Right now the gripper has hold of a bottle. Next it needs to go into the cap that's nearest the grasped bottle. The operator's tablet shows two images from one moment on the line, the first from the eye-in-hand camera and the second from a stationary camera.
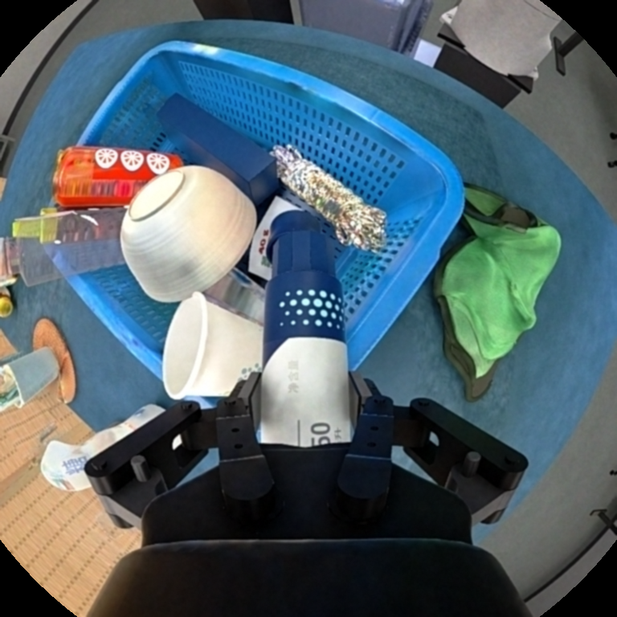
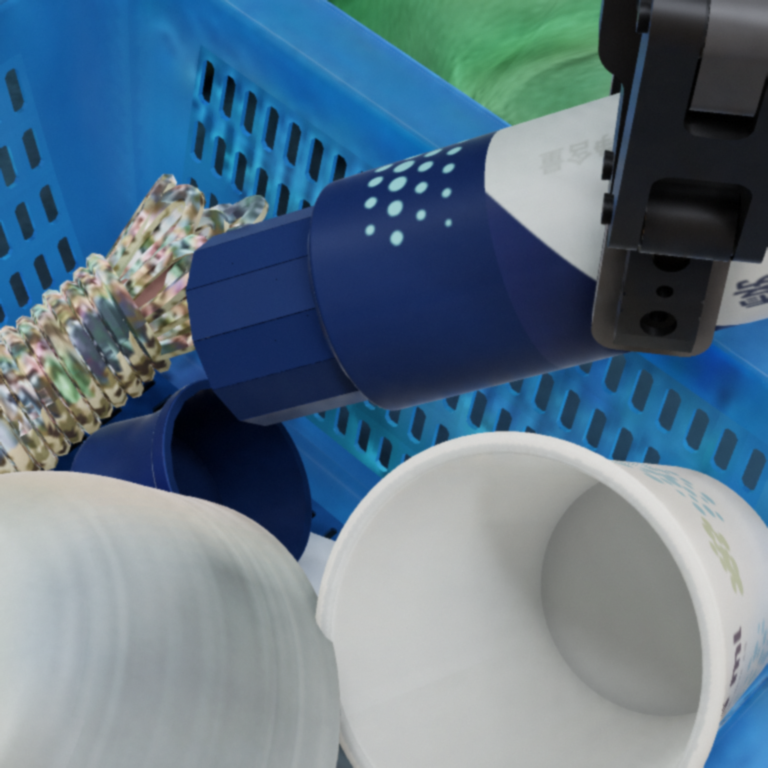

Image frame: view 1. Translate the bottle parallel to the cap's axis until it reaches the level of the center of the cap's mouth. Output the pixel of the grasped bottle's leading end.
(304, 226)
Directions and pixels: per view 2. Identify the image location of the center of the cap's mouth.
(240, 477)
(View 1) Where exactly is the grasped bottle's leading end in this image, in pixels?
(303, 248)
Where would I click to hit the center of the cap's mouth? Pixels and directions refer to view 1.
(294, 254)
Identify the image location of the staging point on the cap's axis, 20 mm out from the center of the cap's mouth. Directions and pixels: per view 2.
(305, 448)
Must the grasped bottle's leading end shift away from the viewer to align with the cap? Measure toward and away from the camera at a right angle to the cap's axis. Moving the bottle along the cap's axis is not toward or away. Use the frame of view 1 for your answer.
yes
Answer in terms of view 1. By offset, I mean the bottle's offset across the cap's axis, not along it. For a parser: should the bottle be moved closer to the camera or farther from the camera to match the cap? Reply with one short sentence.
It should be moved farther from the camera.
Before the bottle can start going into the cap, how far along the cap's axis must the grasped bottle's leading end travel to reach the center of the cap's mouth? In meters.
0.0250 m
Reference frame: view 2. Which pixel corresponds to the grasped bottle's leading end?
(239, 331)
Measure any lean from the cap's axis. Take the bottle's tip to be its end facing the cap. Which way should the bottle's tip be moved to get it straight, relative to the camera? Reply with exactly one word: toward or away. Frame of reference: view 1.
away
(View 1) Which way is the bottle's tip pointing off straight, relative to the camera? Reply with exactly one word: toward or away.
toward
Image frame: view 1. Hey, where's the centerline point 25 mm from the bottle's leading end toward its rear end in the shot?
(304, 280)
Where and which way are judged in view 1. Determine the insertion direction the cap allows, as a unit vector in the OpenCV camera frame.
[0.01, -0.82, 0.57]
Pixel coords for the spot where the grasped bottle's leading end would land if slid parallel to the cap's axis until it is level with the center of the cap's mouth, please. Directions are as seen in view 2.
(157, 372)
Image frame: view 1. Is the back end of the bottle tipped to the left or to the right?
right
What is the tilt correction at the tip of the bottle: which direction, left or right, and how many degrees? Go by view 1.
Right, 2°
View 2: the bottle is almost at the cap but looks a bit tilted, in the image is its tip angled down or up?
its tip is angled up.
